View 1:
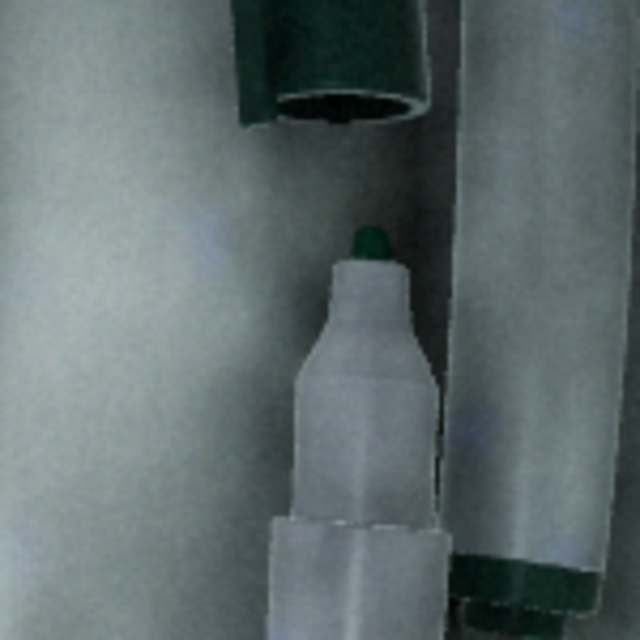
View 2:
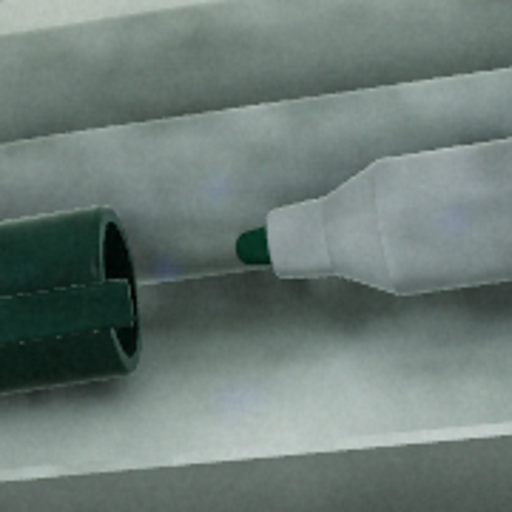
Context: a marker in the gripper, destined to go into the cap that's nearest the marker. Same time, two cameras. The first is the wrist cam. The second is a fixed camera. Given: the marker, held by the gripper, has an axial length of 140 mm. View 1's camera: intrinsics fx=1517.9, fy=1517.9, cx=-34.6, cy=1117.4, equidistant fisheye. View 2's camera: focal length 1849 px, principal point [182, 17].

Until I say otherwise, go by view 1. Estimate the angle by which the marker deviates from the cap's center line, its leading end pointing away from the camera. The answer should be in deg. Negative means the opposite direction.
4
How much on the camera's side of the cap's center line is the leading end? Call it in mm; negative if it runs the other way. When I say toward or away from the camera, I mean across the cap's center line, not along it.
0
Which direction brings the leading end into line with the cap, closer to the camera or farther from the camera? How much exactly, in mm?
0 mm
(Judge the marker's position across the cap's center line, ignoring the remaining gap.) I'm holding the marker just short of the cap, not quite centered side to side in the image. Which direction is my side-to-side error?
Rightward.
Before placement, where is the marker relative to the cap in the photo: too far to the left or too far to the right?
It's too far to the right.
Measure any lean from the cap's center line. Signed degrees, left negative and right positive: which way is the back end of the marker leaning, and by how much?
-4°
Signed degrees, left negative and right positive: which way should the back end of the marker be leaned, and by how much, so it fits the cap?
+4°
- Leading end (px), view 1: [371, 226]
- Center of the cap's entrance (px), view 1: [340, 108]
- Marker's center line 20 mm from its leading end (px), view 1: [366, 423]
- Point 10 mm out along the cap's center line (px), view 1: [346, 204]
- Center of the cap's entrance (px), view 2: [121, 289]
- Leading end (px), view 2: [236, 250]
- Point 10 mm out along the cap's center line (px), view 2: [216, 274]
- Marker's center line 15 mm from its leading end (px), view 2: [380, 228]
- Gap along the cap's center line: 12 mm
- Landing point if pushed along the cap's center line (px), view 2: [120, 268]
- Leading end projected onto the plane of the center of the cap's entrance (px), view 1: [365, 107]
